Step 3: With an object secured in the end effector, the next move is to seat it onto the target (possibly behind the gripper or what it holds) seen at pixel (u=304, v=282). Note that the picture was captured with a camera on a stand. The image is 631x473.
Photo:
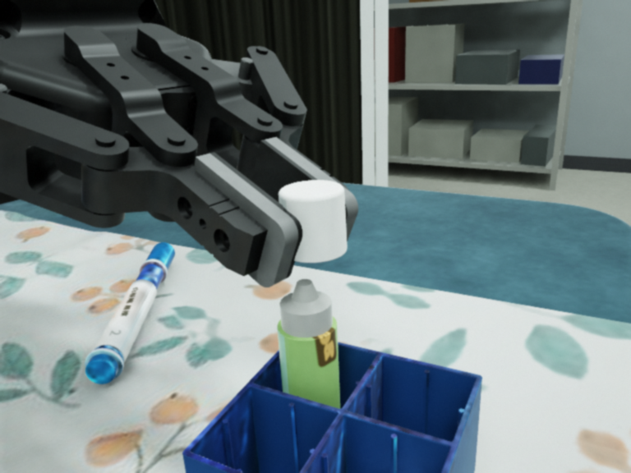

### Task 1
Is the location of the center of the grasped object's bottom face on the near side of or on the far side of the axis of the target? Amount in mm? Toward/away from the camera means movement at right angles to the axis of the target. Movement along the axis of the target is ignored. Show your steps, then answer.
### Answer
Bottom at x=315, y=250, target at x=304, y=282
Gap along the axis ≈ 9.9 mm
Pushed straight on, it lands at x=316, y=282
Its miss has a component of 0.8 px to the near side
Scale that way ≈ 1.54 px/mm
Offset = 0.8 / 1.54 = 0.5 mm
Answer: 0.5 mm to the near side

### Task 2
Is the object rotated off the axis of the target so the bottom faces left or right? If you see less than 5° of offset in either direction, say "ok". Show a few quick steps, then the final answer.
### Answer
Bottom at x=315, y=250
10 mm back along its center line: x=313, y=217
If it were straight, that would be at x=313, y=217
The difference has a component of 0.6 px left
At about 3.65 px/mm, that's 0.6 / 3.65 = 0.2 mm
Its back end leans asin(0.2 / 10) = 1° that way, so its bottom points right
Answer: ok

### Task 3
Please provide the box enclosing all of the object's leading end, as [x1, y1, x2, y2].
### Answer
[283, 239, 347, 263]

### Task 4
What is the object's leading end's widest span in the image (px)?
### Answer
63

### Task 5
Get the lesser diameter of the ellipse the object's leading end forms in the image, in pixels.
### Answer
24

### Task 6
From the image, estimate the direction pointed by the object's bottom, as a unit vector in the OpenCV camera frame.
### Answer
[0.06, 0.93, 0.35]

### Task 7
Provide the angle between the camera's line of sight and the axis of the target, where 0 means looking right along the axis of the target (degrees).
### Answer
64
